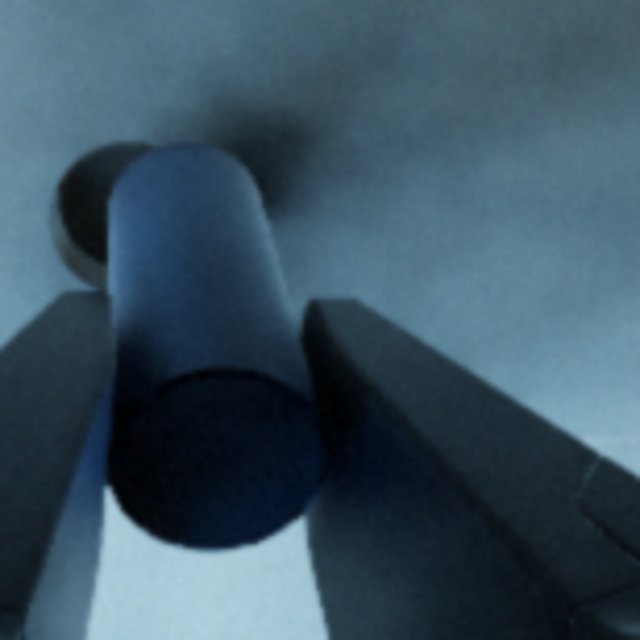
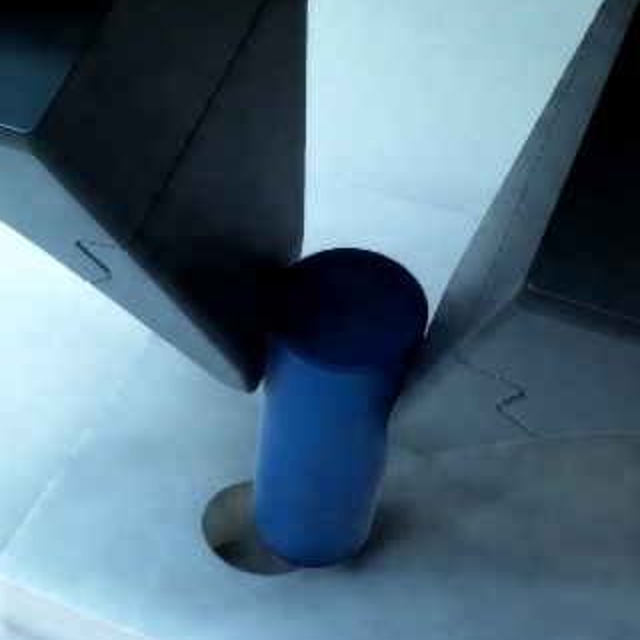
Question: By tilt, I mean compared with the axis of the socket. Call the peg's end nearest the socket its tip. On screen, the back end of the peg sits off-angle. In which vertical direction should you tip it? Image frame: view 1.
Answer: Up
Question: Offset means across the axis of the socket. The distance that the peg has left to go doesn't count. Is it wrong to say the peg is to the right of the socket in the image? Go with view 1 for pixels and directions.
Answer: No
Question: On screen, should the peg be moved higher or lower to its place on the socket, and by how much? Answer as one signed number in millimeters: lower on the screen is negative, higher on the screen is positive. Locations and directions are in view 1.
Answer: -1 mm
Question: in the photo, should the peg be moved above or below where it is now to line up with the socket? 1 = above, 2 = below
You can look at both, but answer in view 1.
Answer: 2
